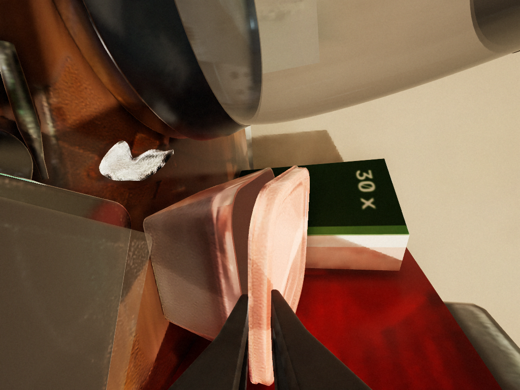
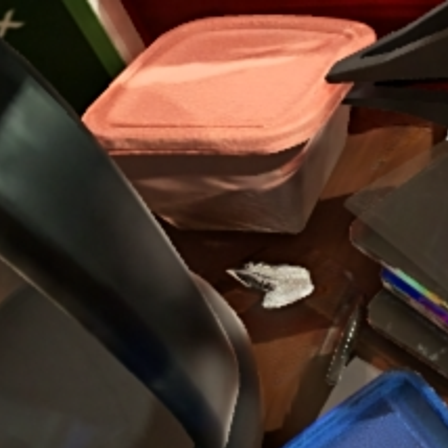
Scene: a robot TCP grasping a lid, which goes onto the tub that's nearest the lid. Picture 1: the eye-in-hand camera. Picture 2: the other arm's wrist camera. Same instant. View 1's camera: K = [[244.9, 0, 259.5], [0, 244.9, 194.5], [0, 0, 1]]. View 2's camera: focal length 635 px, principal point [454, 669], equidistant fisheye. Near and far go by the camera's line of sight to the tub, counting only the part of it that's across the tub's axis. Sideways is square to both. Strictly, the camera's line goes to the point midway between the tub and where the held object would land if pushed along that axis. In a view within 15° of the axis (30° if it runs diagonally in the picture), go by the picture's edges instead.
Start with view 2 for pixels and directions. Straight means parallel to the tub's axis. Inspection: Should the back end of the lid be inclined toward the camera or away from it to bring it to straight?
The back end should be inclined 3° toward the camera.
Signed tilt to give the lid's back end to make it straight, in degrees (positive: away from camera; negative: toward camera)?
-3°
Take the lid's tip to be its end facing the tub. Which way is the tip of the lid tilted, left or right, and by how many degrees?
Left, 8 degrees
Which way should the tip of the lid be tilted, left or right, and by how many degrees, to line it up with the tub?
Right, 8 degrees
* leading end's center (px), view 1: [280, 255]
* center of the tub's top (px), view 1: [266, 247]
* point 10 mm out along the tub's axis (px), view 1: [281, 247]
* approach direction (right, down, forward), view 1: [-0.96, 0.05, 0.27]
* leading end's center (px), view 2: [229, 81]
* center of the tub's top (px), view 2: [224, 101]
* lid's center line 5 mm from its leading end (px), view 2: [227, 72]
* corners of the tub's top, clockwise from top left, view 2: [178, 49], [370, 40], [288, 178], [83, 185]
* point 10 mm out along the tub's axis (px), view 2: [217, 86]
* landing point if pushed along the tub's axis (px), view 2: [236, 96]
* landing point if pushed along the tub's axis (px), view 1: [264, 255]
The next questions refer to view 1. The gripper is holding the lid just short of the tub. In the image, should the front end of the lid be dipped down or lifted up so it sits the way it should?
down
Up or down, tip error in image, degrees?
Up 8°
